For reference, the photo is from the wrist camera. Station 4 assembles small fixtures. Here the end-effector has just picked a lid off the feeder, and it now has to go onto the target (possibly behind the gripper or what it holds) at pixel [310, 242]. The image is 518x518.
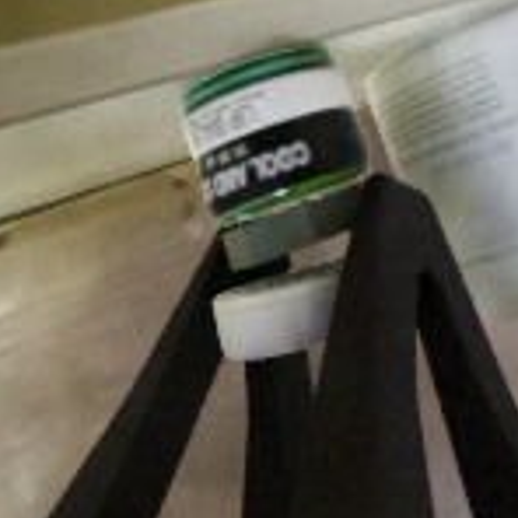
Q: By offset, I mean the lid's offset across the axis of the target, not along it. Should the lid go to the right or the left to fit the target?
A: It should go to the right.
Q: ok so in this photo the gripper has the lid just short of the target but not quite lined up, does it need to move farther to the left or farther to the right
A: farther to the right
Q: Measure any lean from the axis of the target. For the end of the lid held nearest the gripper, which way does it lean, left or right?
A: left
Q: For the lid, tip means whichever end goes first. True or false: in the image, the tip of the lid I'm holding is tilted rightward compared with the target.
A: True
